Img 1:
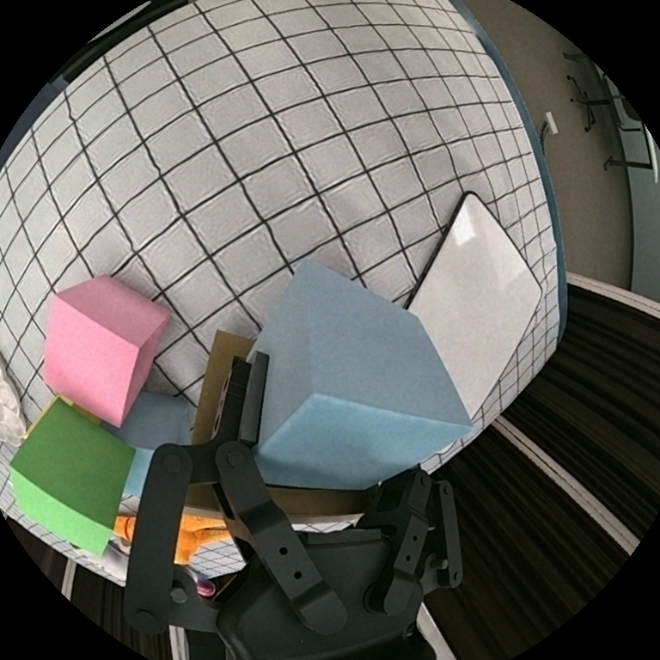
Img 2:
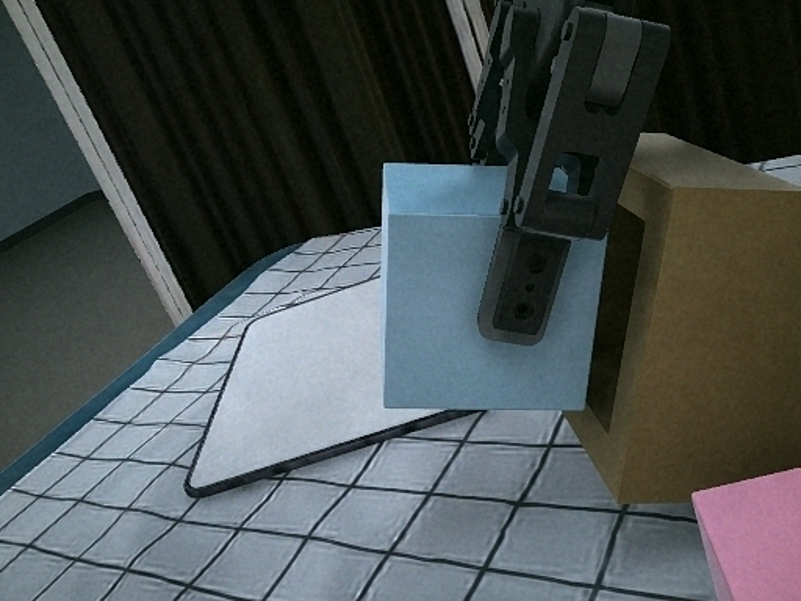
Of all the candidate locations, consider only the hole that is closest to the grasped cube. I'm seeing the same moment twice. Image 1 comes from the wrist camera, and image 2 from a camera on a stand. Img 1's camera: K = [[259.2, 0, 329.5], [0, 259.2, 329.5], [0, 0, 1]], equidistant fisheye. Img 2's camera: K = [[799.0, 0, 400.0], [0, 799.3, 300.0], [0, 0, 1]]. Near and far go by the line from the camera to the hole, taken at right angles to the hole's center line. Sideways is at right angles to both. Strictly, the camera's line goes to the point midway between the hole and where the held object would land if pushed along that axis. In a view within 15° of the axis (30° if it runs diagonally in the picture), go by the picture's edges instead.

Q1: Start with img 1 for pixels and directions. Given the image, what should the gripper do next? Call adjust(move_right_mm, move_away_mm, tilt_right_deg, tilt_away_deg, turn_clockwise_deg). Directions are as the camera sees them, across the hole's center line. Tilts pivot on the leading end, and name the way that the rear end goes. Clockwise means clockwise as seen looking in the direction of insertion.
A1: adjust(-4.6, 1.1, -2, -4, -2)
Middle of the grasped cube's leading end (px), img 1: [301, 425]
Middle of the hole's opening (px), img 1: [292, 423]
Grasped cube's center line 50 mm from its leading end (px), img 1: [356, 371]
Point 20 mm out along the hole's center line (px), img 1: [307, 406]
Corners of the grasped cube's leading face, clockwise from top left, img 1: [246, 358], [346, 389], [364, 491], [231, 478]
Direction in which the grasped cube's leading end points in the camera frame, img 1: [-0.52, 0.68, 0.51]
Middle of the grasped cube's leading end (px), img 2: [573, 281]
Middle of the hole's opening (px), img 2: [588, 293]
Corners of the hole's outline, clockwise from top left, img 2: [571, 171], [645, 221], [608, 436], [547, 345]
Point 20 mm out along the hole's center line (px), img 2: [536, 292]
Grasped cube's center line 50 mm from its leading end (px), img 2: [440, 279]
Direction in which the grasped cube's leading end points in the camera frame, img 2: [1.00, 0.01, 0.05]
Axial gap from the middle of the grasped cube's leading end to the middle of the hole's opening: 5.5 mm
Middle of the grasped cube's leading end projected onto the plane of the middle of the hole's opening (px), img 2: [587, 281]
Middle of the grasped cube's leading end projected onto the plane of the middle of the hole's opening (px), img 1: [297, 429]
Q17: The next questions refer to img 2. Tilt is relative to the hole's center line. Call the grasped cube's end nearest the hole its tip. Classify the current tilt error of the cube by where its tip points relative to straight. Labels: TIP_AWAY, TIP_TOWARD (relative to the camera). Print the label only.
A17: TIP_TOWARD
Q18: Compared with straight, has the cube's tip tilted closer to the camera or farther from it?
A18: Closer to the camera.
